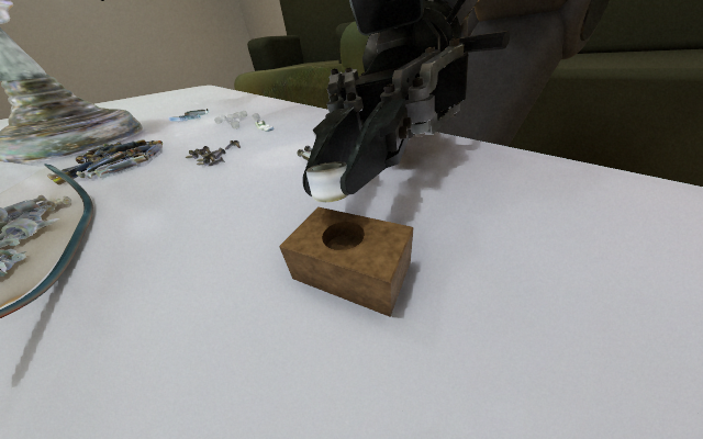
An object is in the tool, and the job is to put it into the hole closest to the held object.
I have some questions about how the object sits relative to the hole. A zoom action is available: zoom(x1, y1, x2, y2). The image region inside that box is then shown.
zoom(280, 150, 410, 280)
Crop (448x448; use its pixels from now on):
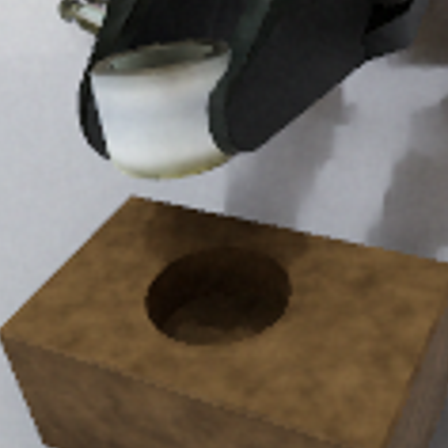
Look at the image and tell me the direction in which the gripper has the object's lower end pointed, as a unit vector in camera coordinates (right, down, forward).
[0.14, 0.90, 0.42]
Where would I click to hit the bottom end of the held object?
(180,162)
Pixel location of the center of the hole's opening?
(218,292)
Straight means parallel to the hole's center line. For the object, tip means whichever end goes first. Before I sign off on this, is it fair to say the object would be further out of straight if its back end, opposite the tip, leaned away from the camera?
Yes
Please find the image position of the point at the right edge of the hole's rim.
(290,280)
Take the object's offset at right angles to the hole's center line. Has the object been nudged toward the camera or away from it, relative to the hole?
Away from it
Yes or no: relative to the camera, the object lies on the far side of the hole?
Yes
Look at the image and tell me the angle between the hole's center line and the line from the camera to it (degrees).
48.7°
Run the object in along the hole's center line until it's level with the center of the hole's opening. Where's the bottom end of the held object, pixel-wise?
(195,241)
